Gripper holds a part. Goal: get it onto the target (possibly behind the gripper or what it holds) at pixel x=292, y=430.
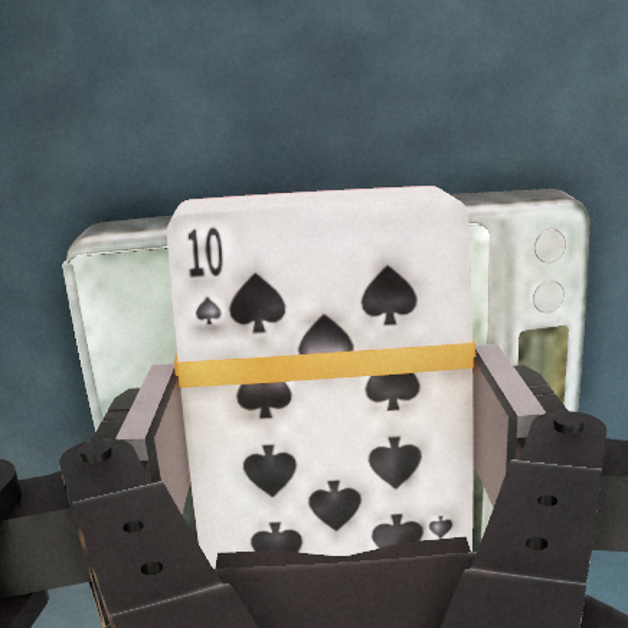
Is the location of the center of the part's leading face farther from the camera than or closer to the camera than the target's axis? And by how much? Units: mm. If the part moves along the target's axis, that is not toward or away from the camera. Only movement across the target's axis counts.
18.8 mm closer
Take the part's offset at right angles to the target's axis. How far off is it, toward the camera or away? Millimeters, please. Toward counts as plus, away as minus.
+18.8 mm
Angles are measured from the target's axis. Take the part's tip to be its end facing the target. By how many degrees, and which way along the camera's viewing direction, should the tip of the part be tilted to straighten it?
11.0° toward the camera
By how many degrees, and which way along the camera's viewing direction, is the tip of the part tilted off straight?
11.0° away from the camera
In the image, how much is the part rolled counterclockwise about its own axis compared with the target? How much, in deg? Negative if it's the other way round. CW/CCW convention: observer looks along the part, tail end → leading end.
-0.9
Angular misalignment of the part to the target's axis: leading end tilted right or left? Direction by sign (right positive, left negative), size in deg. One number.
0.8
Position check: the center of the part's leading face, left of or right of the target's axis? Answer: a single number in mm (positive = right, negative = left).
7.4
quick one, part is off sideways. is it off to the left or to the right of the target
to the right
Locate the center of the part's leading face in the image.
[322, 391]
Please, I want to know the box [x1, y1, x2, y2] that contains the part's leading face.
[171, 185, 456, 570]
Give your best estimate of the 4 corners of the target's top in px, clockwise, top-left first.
[63, 259], [490, 225], [480, 560], [136, 586]
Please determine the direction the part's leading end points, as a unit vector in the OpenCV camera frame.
[-0.04, -0.16, 0.99]
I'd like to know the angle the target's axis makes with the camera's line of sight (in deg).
29.8
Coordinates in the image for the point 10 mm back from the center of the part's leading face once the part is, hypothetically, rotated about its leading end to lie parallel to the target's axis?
[324, 413]
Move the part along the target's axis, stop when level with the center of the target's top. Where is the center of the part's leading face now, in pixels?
[318, 360]
